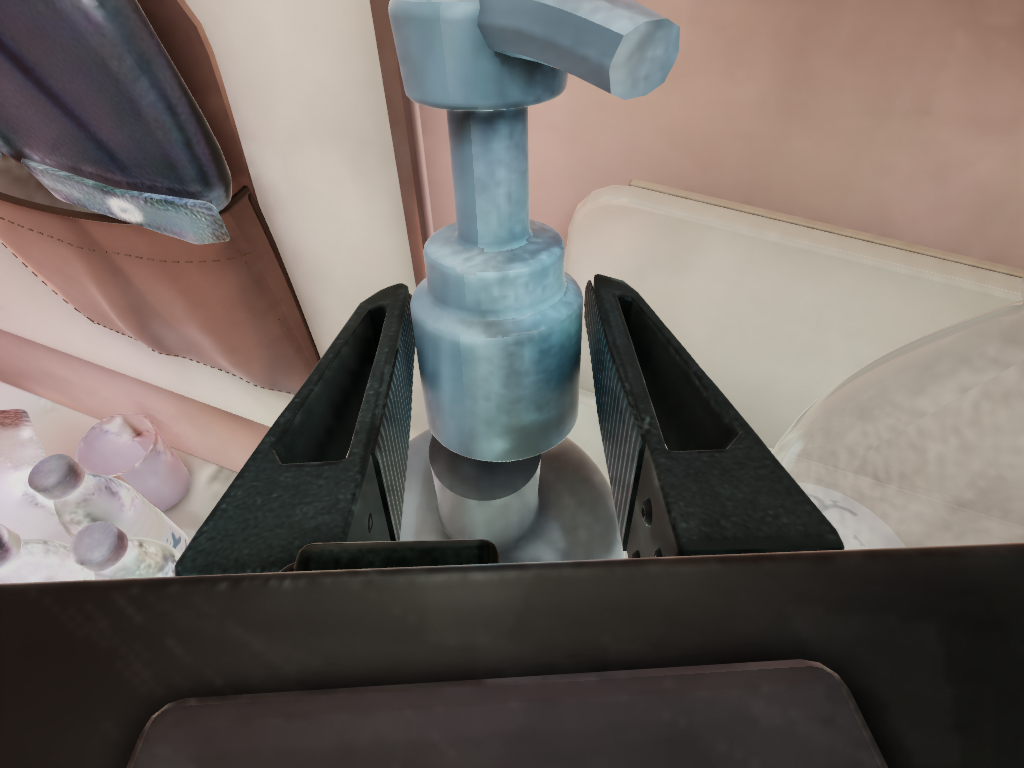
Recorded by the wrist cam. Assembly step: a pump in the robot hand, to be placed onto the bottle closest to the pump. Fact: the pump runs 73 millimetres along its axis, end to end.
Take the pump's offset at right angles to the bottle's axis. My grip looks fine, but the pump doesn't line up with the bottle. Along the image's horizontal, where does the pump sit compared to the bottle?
To the right of it.
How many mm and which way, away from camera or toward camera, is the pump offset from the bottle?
1.7 mm away from the camera.
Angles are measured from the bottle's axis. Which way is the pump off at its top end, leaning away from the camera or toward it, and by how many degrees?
Away from the camera, 18°
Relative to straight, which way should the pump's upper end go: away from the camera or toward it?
Its upper end should go toward the camera.
